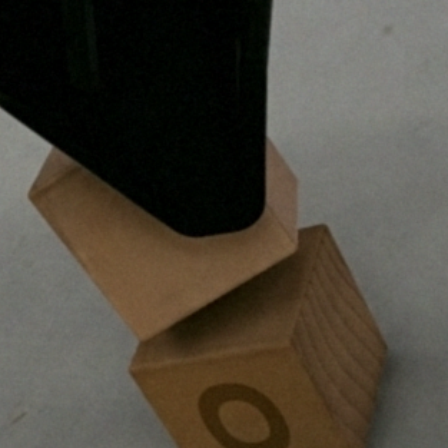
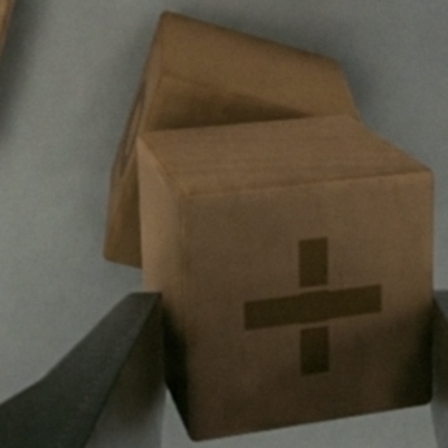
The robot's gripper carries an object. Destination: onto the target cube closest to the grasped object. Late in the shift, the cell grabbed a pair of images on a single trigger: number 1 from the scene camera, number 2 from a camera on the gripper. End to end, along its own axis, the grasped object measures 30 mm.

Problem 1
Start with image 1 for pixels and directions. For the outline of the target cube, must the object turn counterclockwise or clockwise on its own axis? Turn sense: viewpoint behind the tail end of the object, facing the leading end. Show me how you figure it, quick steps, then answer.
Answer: Across its leading end, its midline runs from (150, 304) to (300, 214)
Matched to the target cube, that would run from (157, 290) to (296, 227)
So it's rolled about 18° counterclockwise
Final answer: clockwise

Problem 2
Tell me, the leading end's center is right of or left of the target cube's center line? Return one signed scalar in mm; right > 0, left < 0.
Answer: +2.3

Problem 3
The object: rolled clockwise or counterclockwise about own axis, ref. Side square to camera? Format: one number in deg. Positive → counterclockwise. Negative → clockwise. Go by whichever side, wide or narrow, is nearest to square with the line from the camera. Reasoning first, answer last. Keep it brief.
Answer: Across its leading end, its midline runs from (150, 304) to (300, 214)
Square to the camera, that would run from (151, 313) to (297, 206)
So it's rolled about 16° clockwise
Final answer: -16

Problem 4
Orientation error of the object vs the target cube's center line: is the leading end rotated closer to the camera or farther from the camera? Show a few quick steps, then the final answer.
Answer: If it were straight, the object would be seen about 59° from end-on
It's seen about 72° from end-on
Its tail end leans 72 - 59 = 13° farther from the camera, so its leading end points closer to the camera
Final answer: closer

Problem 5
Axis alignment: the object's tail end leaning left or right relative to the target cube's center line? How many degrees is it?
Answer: left, 6 deg

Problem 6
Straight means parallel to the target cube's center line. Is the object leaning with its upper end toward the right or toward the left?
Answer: Its upper end is leaning toward the left.

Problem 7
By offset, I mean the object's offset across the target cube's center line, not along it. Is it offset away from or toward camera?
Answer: Away

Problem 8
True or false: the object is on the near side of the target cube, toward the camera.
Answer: False
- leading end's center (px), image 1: (223, 260)
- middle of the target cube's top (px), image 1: (227, 294)
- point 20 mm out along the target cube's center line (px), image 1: (174, 200)
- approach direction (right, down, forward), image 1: [0.43, 0.73, 0.52]
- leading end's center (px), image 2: (247, 226)
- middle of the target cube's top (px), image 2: (233, 197)
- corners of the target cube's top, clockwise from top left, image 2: (160, 72), (369, 130), (299, 310), (99, 262)
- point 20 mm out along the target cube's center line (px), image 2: (241, 268)
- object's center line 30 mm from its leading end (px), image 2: (314, 306)
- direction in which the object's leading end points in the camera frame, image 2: [-0.29, -0.19, 0.94]
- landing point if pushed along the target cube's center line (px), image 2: (245, 208)
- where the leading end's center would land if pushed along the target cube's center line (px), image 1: (237, 284)
